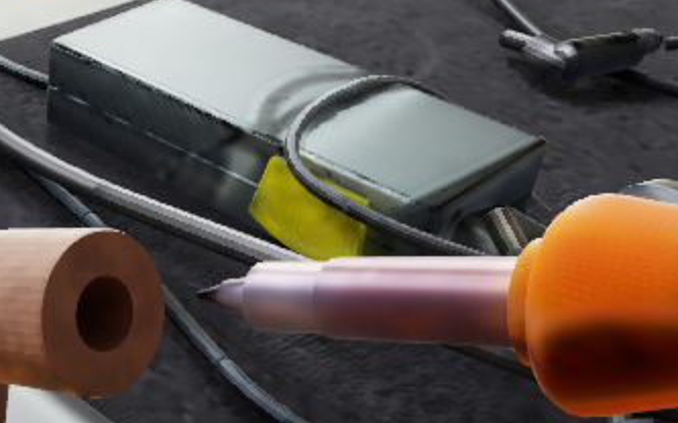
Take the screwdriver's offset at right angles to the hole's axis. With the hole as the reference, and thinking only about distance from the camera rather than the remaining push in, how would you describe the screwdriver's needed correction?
Further from the camera

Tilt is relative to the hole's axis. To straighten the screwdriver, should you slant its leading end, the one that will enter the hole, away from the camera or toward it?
away

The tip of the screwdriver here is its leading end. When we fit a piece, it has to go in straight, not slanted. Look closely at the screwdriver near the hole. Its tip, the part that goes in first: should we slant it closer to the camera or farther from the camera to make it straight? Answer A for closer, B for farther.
B

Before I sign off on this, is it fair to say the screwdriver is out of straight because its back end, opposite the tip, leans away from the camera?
Yes

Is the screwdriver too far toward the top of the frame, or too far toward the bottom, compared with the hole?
Too far toward the top

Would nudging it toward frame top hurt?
Yes
